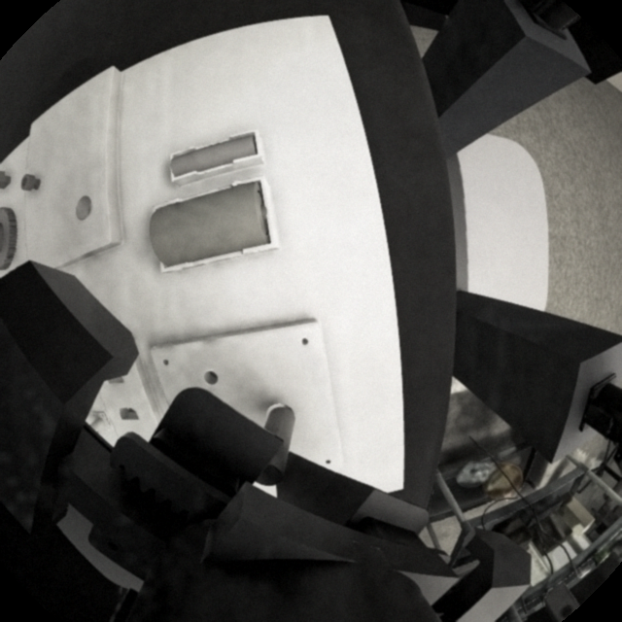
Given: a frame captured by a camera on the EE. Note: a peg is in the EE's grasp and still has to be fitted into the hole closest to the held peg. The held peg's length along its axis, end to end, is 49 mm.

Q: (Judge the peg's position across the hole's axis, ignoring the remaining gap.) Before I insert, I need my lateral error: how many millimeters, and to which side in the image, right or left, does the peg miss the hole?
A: 1.3 mm, right

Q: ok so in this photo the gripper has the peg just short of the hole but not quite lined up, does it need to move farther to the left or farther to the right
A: farther to the left

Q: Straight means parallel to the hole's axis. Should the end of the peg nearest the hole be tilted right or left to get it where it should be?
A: left

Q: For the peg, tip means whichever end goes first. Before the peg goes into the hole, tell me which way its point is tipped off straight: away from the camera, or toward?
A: Toward

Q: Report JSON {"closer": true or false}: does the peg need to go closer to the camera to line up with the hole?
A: {"closer": false}
